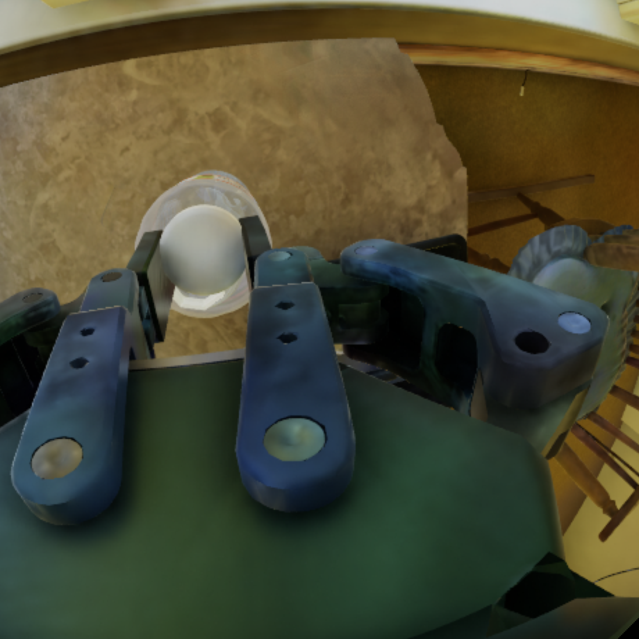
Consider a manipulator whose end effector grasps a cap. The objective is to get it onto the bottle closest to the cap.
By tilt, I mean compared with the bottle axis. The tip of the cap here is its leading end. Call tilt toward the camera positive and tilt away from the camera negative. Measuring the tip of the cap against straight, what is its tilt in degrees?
-4°

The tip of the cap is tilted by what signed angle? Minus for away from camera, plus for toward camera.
-4°

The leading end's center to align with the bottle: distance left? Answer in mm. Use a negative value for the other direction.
0.3

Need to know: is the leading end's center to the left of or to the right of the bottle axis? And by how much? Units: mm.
right, 0.3 mm

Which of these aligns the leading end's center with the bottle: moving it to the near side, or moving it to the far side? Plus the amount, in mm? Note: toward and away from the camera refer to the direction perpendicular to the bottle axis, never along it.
far side, 14.2 mm
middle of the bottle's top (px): [195, 281]
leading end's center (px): [204, 247]
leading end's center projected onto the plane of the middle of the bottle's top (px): [205, 243]
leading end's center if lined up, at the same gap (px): [193, 286]
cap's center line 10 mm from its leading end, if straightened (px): [202, 255]
